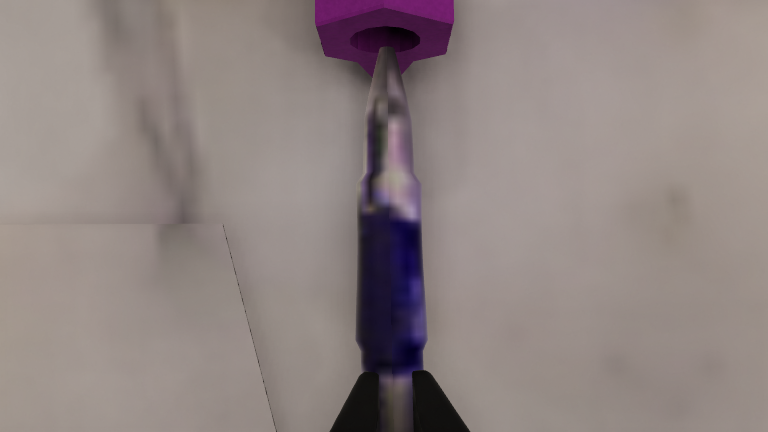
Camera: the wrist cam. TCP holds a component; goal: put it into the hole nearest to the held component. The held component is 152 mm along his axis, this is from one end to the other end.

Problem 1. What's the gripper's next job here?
Shift the component 2 mm nearer to the camera. Then push it straight in.
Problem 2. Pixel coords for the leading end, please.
[386, 48]
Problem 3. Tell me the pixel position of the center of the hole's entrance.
[385, 41]
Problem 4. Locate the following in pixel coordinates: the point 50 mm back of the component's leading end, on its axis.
[392, 313]
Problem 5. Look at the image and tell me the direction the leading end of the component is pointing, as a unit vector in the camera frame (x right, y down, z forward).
[-0.02, -1.00, 0.08]
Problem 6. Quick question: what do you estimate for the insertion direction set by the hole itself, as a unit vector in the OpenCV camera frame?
[-0.01, -0.99, 0.11]
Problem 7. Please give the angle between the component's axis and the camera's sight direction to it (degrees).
69°
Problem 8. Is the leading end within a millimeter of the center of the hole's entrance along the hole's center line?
yes
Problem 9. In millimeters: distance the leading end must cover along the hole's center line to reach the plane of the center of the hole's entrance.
1 mm
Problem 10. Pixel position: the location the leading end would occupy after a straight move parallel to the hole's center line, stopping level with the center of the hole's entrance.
[386, 45]
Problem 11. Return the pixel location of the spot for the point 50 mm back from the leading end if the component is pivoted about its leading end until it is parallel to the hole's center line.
[390, 313]
